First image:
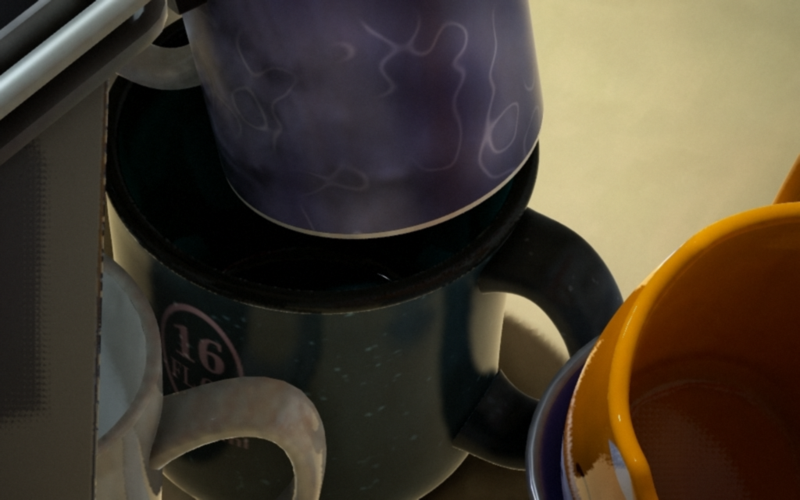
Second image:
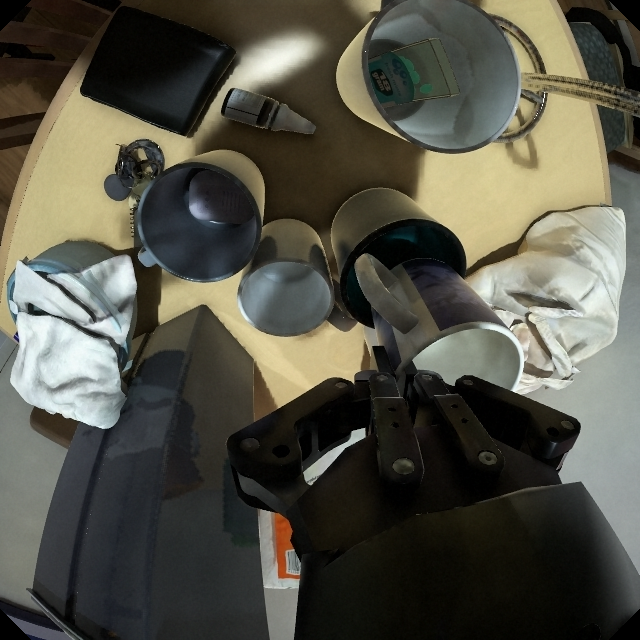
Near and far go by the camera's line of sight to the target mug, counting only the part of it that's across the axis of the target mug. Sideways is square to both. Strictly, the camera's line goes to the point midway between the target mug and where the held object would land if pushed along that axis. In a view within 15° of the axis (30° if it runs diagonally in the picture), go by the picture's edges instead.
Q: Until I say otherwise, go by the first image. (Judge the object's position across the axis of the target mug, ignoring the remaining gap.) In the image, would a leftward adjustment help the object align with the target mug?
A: Yes
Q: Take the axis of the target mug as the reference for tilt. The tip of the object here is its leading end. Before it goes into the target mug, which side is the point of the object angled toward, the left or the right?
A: It's angled toward the right.
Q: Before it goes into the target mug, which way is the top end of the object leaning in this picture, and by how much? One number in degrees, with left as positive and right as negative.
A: 12°
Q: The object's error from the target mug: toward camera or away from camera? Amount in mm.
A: Toward camera, 6.6 mm.
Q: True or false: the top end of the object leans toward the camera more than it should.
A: False
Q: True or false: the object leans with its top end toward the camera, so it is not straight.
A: False
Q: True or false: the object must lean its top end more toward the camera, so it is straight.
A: True
